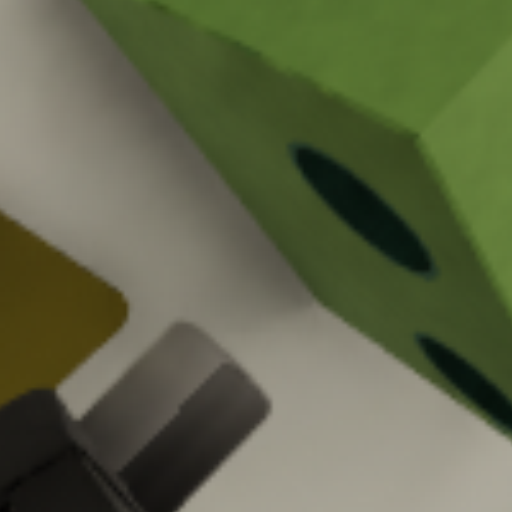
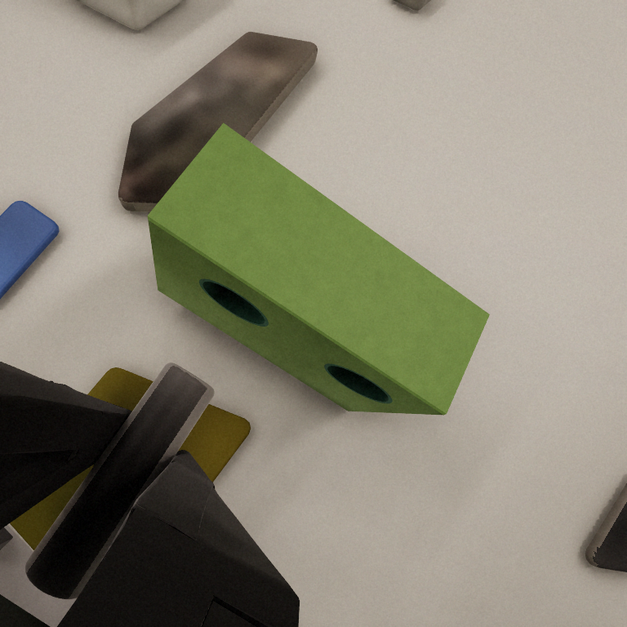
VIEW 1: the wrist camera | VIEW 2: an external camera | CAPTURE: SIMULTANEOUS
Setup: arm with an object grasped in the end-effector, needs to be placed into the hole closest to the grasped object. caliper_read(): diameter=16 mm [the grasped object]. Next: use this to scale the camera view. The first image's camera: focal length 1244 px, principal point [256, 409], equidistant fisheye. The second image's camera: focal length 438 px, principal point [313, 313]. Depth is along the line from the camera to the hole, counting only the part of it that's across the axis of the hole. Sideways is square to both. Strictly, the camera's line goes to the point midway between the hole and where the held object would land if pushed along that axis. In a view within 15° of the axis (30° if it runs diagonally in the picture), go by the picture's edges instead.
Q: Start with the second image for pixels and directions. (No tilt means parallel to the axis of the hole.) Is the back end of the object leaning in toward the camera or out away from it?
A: away
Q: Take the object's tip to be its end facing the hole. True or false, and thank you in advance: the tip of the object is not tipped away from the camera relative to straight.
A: True
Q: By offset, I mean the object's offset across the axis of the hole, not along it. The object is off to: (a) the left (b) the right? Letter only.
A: b
